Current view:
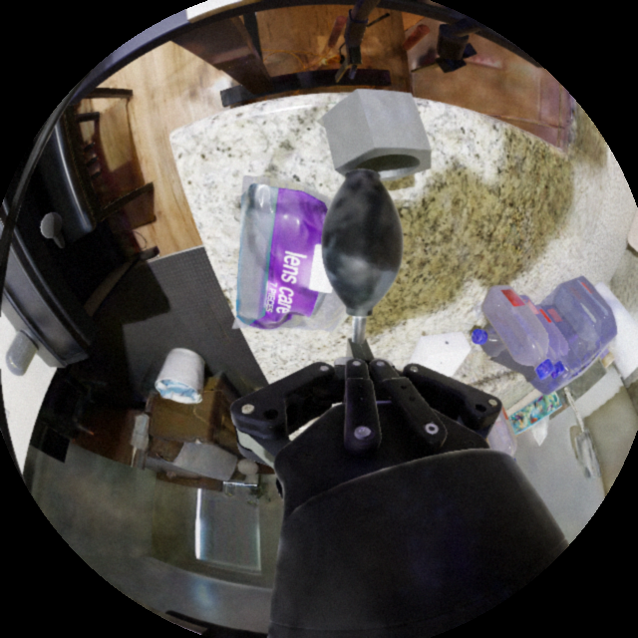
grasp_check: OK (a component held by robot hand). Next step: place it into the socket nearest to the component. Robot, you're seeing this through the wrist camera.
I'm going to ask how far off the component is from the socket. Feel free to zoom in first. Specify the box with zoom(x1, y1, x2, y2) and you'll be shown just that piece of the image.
zoom(230, 140, 490, 400)
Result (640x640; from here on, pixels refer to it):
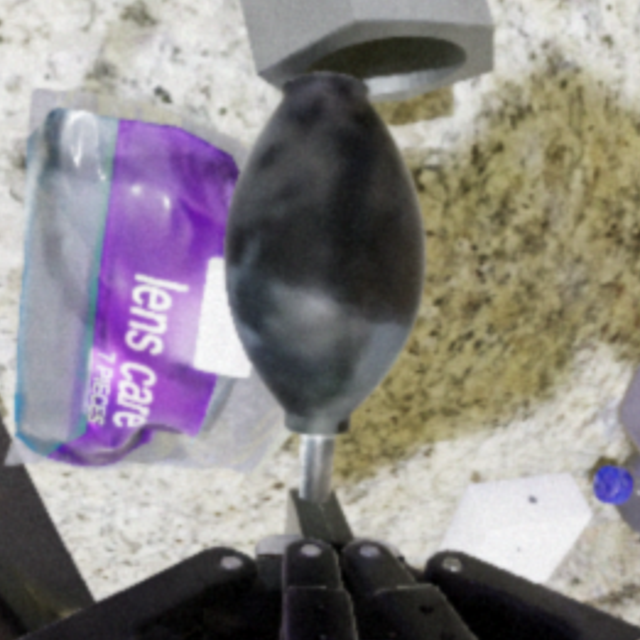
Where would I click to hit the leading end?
(325,87)
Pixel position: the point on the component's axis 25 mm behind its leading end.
(326,171)
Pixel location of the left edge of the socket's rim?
(302,83)
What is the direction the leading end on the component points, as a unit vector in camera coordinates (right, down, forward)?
[0.01, -0.97, -0.23]
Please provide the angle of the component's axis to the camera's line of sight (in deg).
67.8
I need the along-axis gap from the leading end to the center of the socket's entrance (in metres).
0.005
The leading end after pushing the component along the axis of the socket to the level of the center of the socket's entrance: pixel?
(321,71)
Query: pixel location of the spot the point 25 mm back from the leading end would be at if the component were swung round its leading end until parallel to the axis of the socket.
(342,171)
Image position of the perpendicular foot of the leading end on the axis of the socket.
(388,85)
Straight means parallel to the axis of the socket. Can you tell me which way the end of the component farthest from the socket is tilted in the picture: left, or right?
Left
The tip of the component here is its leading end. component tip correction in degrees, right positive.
-9.6
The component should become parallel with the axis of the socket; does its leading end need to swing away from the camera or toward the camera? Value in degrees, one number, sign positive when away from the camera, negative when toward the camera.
-4.3
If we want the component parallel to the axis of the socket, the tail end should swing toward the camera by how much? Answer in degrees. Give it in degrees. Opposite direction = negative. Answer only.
-4.3
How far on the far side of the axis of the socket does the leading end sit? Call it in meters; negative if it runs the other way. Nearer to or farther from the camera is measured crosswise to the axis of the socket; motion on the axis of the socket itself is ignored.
-0.007
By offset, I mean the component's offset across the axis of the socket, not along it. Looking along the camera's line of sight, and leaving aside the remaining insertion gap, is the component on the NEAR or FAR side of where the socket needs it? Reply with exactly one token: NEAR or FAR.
NEAR
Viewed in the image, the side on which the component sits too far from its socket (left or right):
Left
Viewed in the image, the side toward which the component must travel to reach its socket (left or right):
Right
